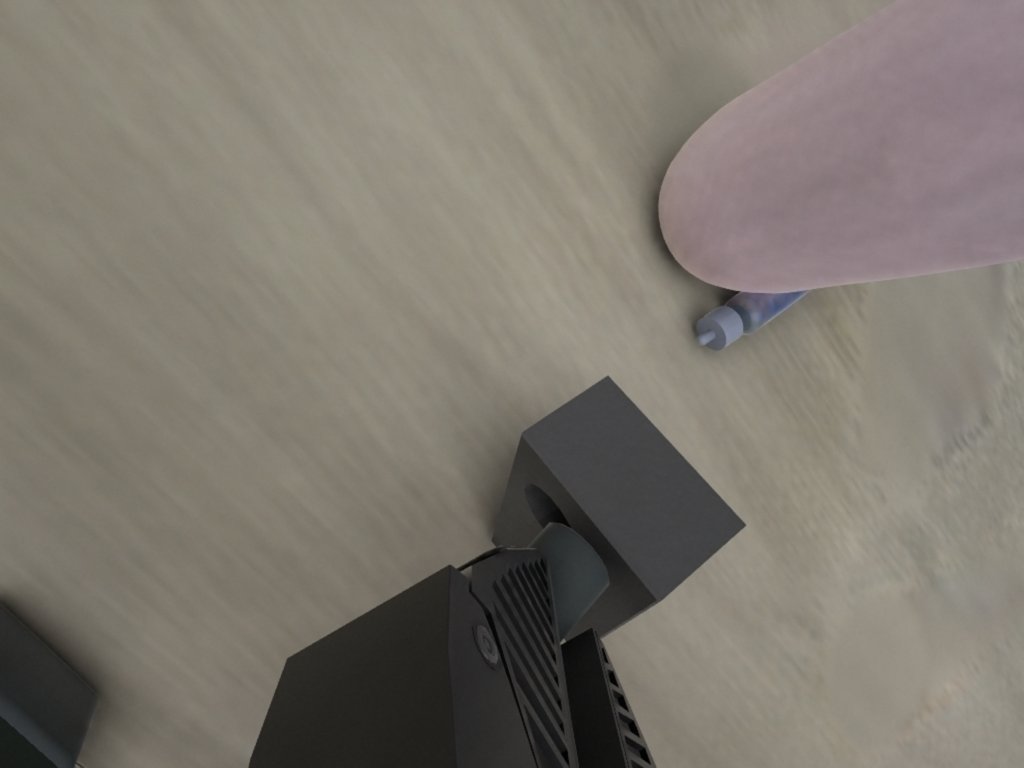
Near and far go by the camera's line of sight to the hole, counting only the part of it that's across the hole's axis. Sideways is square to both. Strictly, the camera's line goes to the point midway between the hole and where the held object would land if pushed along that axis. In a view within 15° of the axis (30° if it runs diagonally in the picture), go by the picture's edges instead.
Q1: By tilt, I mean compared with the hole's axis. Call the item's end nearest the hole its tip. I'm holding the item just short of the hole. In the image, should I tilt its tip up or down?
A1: Down
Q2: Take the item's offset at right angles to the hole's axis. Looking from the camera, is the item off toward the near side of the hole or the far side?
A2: Near side
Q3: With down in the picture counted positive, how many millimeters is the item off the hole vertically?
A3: 10.3 mm
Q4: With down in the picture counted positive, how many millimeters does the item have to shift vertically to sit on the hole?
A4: -10.3 mm
